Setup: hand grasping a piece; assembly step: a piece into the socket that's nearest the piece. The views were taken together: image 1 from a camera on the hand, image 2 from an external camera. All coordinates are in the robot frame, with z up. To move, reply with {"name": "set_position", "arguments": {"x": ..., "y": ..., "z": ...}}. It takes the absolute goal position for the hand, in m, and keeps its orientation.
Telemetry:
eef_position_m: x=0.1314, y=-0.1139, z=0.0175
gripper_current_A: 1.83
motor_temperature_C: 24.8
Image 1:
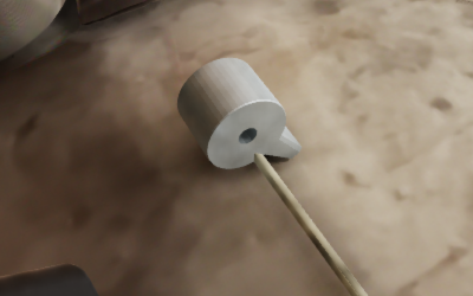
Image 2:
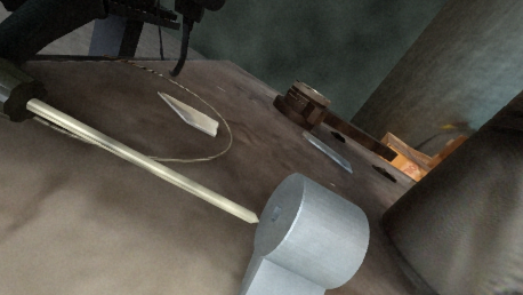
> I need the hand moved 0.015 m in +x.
{"name": "set_position", "arguments": {"x": 0.1464, "y": -0.1139, "z": 0.0175}}
